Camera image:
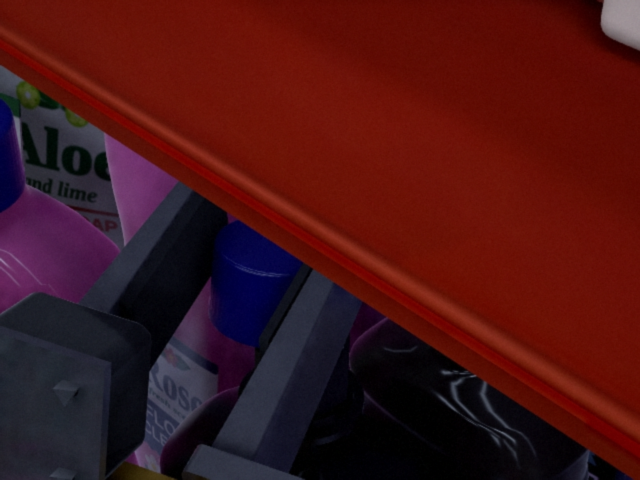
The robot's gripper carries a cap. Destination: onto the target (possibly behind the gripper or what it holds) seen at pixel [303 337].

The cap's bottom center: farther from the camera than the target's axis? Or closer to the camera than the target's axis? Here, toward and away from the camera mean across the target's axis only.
Farther
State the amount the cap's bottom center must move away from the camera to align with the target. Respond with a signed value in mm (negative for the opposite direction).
-3.4
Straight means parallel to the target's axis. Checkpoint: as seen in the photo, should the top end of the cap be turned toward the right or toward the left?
left
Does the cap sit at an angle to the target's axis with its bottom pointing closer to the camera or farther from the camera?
Closer
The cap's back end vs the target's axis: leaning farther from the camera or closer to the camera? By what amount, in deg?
6 degrees farther
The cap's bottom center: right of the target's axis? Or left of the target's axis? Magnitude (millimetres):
7.7 mm left
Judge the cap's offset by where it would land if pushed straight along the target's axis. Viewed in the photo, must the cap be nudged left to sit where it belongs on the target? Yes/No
No
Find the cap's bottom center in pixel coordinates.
[270, 313]
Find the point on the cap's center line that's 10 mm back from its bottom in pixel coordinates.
[272, 276]
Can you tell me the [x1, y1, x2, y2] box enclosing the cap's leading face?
[208, 280, 331, 349]
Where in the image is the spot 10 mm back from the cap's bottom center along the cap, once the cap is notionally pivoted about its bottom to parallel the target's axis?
[270, 279]
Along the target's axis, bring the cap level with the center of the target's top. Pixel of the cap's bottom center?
[270, 327]
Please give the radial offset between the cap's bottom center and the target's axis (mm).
8.4
